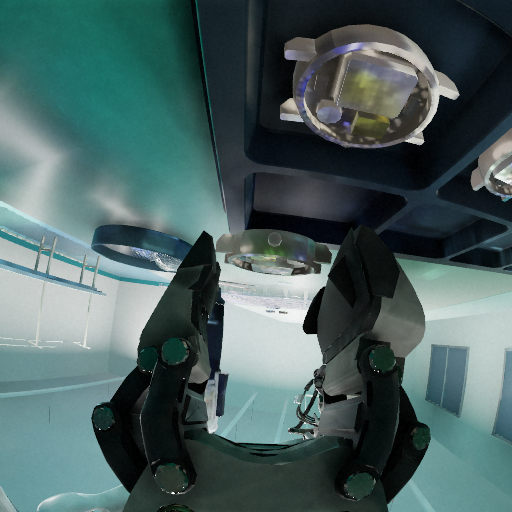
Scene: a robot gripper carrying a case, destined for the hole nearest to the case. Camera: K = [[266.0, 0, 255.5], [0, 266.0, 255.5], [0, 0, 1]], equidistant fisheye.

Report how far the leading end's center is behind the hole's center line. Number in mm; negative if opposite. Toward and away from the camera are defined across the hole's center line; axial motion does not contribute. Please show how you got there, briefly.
Leading end at (274, 242), hole at (314, 218)
Gap along the axis ≈ 15.0 mm
Pushed straight in, it lands at (278, 209)
Its miss has a component of 6.7 px toward the viewer
Scale that way ≈ 0.95 px/mm
Offset = 6.7 / 0.95 = 7.1 mm
Final answer: -7.1
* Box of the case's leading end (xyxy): [230, 226, 319, 254]
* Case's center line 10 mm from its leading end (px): (272, 267)
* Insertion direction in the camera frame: [0.11, -0.96, 0.25]
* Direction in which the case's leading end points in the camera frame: [0.13, -0.96, 0.24]
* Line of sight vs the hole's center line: 66°
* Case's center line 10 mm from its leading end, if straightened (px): (272, 267)
